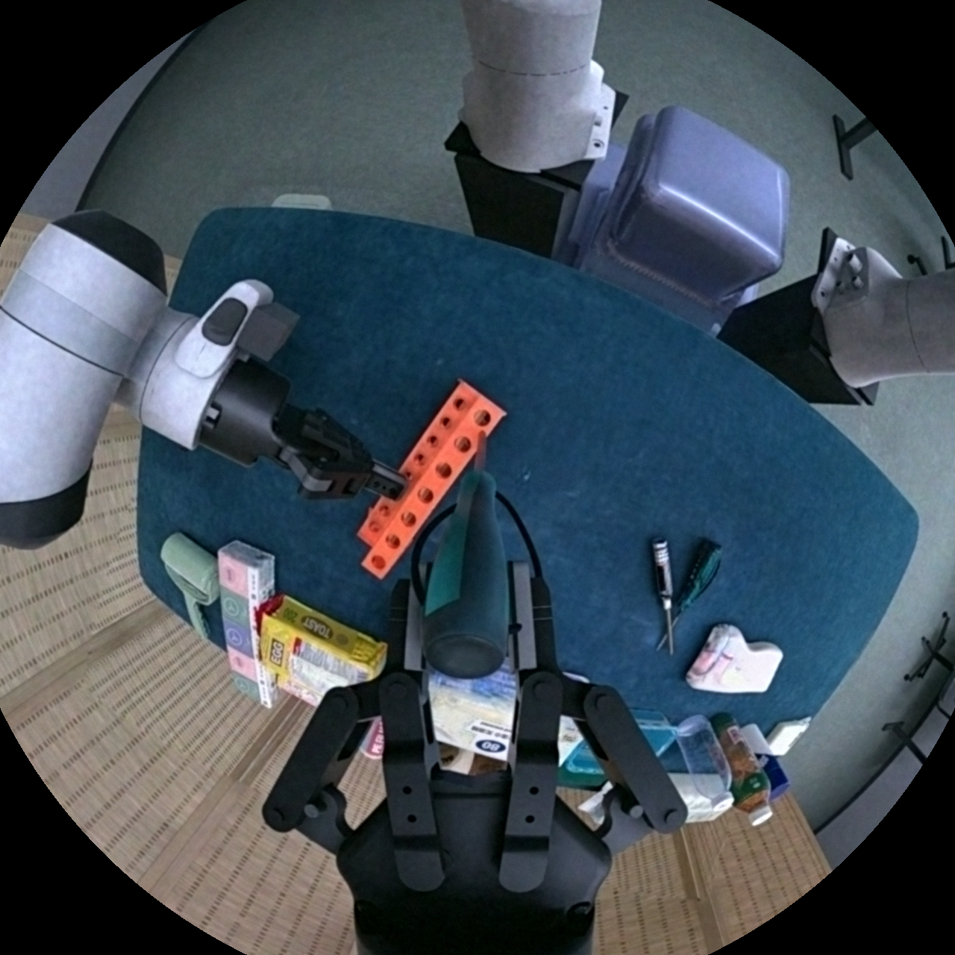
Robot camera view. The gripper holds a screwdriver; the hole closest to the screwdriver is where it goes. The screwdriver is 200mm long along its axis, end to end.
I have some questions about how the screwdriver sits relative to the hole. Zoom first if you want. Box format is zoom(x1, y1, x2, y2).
zoom(430, 370, 530, 470)
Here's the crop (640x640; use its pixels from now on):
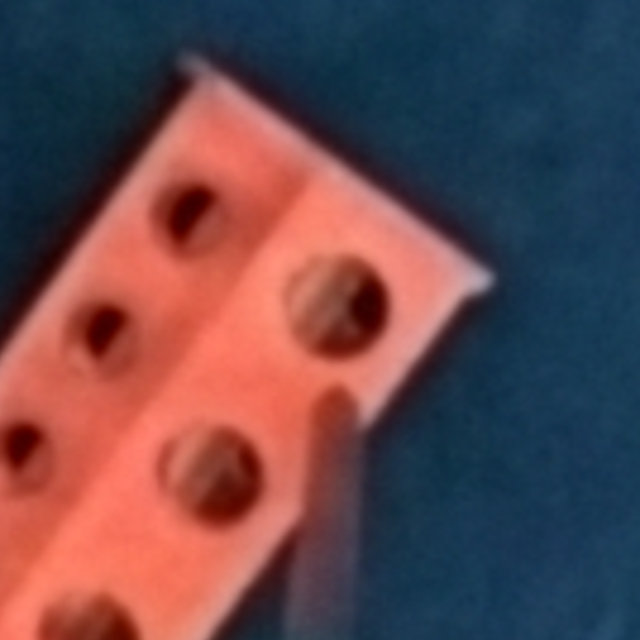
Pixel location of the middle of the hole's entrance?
[335, 307]
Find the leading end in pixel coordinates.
[338, 391]
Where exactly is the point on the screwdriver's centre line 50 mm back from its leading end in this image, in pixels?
[326, 544]
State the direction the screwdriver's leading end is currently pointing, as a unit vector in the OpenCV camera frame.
[0.04, -0.41, 0.91]
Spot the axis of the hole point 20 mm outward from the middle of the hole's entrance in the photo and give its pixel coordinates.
[318, 310]
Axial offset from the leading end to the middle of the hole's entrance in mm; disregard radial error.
Hard to tell when looking along the axis: probably 0 to 20 mm. A side view would settle it.
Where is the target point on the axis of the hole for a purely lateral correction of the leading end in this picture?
[332, 307]
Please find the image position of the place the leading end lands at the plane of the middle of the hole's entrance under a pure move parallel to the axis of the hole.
[341, 389]
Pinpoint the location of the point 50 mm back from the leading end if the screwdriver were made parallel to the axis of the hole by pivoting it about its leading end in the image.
[290, 419]
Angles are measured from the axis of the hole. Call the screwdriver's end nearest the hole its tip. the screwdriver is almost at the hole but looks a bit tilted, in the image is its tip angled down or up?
its tip is angled up.
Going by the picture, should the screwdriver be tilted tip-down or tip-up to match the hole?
tip-down
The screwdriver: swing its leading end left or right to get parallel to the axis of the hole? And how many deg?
Right, 4°
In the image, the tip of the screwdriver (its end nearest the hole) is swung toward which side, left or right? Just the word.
left
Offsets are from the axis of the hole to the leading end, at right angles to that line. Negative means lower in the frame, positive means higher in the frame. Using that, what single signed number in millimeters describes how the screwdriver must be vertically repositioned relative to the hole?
+9.7 mm
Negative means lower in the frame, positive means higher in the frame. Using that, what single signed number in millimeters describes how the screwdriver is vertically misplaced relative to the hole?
-9.7 mm
